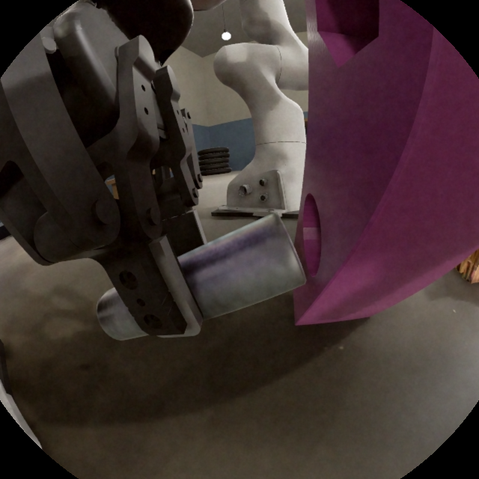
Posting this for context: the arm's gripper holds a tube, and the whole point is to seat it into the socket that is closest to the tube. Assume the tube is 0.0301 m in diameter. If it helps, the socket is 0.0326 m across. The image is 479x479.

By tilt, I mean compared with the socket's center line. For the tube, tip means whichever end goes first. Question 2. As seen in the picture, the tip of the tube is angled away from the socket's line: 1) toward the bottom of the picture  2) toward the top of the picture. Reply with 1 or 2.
2
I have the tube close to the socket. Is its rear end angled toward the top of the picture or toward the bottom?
Bottom
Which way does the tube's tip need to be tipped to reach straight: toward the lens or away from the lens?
Away from the lens, by 3°.
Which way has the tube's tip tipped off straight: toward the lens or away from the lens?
Toward the lens, by 3°.
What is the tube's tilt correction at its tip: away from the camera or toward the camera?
The tip needs 3° away from the camera.
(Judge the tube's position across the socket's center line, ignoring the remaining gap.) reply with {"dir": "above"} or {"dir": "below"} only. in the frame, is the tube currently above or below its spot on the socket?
{"dir": "below"}
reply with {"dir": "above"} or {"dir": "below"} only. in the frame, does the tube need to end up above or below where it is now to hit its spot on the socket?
{"dir": "above"}
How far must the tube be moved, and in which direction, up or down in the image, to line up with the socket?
4 mm up
